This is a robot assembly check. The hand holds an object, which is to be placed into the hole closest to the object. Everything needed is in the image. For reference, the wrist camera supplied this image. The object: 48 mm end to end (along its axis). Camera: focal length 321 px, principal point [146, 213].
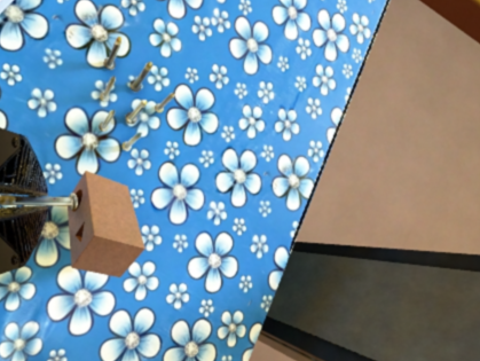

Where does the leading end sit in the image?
[76, 201]
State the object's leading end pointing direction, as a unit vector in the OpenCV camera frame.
[0.83, 0.00, 0.55]
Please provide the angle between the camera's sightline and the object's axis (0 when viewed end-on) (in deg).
68.8 deg
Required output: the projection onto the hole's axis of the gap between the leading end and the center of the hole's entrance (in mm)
3 mm
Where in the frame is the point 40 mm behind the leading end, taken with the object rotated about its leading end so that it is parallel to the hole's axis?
[14, 182]
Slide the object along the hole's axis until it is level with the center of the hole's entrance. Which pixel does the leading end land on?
[80, 203]
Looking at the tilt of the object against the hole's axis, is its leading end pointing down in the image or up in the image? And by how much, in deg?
Up, 15.4 deg
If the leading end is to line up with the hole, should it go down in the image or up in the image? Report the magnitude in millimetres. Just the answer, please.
Up, 1 mm
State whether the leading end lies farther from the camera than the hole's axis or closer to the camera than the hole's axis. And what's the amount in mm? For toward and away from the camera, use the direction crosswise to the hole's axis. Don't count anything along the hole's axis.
Unclear from this view: probably between 16 mm closer and 5 mm closer. A closer look or another angle would help.
